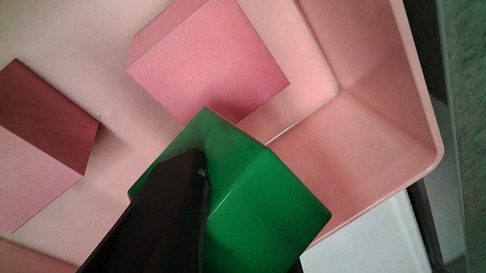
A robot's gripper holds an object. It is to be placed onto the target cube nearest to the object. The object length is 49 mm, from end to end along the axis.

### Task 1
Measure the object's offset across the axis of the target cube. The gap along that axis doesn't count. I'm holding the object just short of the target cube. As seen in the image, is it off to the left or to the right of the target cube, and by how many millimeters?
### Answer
To the left, 18.7 mm
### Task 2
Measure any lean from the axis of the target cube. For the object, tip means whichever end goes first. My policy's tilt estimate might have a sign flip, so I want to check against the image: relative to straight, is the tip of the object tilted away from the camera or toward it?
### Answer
The tip is tilted away from the camera.
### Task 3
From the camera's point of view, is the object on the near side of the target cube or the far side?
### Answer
The far side.
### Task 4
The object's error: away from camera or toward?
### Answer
Away from the camera.
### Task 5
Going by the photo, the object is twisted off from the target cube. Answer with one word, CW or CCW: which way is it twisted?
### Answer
CCW
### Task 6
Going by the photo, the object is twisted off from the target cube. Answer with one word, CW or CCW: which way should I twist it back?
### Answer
CW
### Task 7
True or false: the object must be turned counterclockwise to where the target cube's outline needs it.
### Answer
False
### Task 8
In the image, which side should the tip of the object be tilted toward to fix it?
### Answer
Right
